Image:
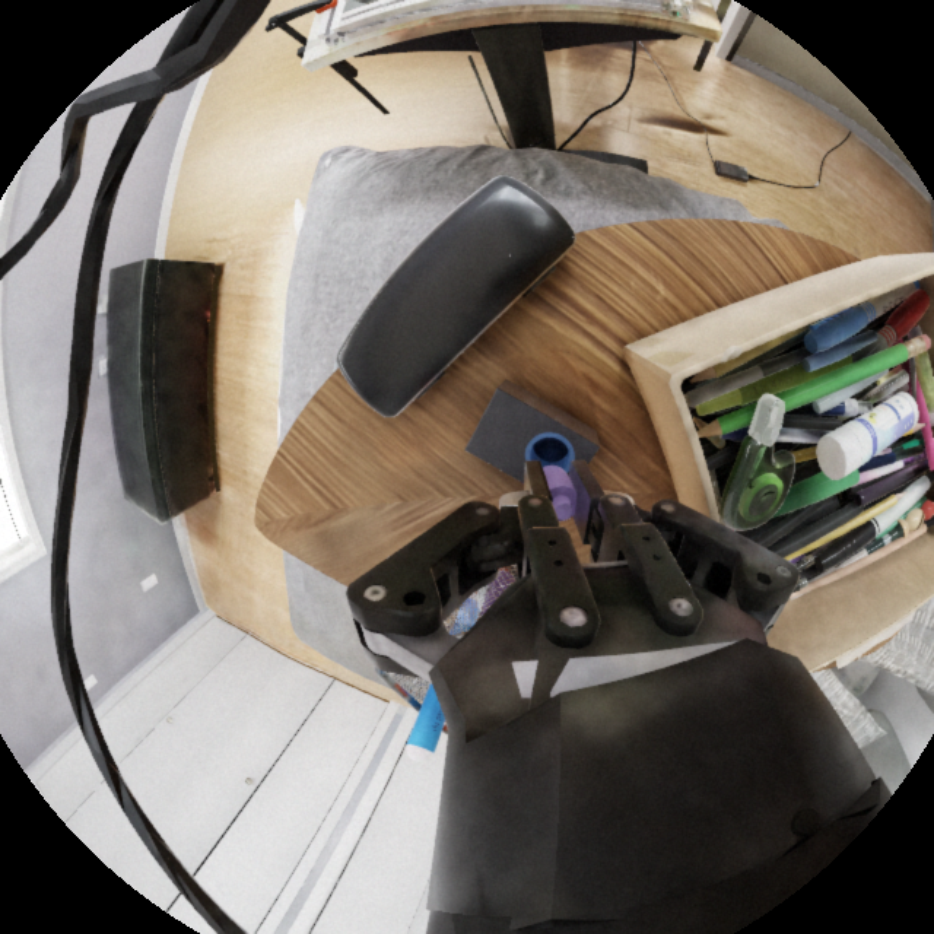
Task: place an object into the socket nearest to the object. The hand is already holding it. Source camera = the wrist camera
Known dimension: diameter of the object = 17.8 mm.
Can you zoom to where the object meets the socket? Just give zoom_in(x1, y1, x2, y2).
zoom_in(490, 430, 640, 580)
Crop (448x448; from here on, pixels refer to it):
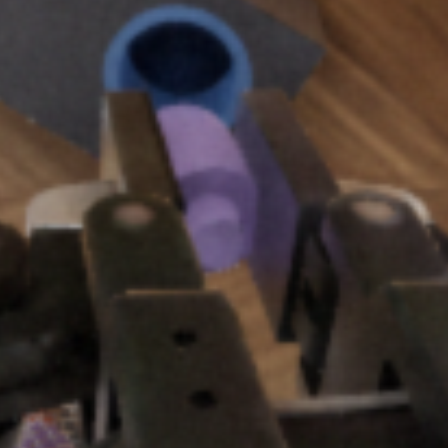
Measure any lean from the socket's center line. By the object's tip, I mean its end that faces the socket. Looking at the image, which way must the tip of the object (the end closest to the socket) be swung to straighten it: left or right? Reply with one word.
right
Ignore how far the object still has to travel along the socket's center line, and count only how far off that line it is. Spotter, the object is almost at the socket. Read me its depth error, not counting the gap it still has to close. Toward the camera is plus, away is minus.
-2 mm
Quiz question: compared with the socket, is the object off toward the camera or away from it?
Away from it
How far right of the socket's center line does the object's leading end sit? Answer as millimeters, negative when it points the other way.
+2
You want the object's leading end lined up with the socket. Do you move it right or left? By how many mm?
Left, 2 mm
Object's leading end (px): [180, 150]
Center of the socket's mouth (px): [177, 78]
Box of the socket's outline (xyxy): [117, 20, 236, 133]
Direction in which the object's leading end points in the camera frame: [0.06, -0.36, 0.93]
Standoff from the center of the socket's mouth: 27 mm
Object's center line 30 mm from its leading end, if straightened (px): [169, 239]
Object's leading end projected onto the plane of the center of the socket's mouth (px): [187, 91]
